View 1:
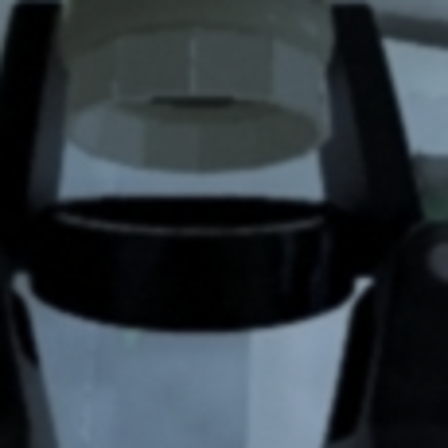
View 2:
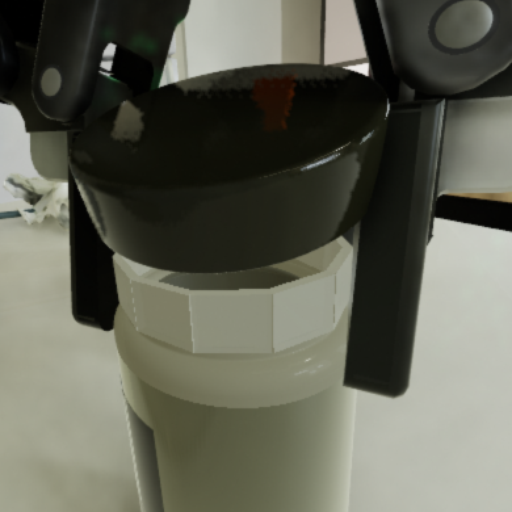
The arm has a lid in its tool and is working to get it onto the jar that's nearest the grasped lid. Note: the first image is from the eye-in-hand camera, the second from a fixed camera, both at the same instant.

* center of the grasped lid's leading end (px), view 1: (193, 210)
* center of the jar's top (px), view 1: (196, 140)
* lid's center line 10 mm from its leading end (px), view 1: (192, 278)
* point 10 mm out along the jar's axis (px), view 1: (194, 206)
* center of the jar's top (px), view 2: (225, 241)
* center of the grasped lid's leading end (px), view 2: (222, 179)
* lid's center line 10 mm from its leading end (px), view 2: (213, 121)
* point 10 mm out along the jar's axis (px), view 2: (222, 184)
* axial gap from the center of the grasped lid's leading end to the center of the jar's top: 1.07 cm
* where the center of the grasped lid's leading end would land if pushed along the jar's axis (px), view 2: (225, 240)
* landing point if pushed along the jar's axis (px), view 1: (195, 138)
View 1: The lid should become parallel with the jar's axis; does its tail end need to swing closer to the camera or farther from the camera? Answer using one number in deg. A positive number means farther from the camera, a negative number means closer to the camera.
-19.2
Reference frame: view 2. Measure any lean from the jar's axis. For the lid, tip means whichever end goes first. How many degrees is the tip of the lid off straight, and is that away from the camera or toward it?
18.6°, away from the camera
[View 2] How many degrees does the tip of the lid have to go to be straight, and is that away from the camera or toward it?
18.6°, toward the camera
